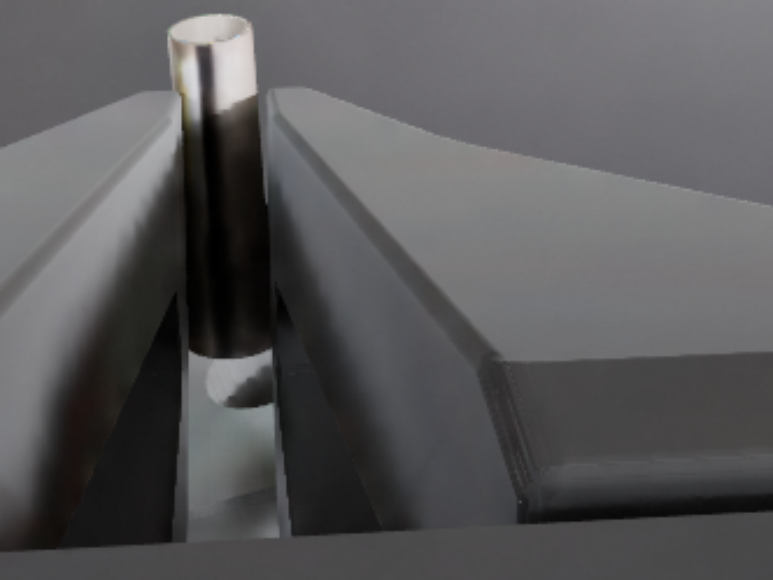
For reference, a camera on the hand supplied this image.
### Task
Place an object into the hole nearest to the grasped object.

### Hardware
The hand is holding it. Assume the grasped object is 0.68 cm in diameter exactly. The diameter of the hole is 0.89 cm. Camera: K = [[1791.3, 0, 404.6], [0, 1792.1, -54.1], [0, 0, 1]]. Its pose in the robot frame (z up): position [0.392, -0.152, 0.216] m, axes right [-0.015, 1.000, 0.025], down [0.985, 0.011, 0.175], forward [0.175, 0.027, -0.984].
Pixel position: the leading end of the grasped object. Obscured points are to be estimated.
(234,330)

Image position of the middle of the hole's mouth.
(267,363)

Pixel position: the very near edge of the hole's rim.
(282,399)

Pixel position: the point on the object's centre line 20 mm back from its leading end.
(210,39)

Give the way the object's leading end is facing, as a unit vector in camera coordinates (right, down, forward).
[0.04, 0.95, 0.32]

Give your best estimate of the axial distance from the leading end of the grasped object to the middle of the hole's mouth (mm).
7.7 mm

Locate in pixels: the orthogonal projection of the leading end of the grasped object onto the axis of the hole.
(230,275)

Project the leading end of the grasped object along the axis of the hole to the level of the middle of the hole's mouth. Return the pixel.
(273,422)

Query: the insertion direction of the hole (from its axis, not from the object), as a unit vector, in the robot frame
[0.92, 0.31, -0.24]

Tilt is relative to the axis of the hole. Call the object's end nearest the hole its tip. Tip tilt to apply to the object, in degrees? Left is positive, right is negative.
-16°

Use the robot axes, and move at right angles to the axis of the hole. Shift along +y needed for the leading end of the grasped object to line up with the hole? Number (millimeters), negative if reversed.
-0.7

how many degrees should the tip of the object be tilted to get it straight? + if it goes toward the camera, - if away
-2°

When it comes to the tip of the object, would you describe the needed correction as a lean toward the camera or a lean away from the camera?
Away

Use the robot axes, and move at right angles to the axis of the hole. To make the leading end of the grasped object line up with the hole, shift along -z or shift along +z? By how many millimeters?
-z, 6.3 mm

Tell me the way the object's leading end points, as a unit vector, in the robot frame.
[0.99, 0.06, -0.14]

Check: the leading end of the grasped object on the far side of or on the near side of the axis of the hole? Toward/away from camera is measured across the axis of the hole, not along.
near side
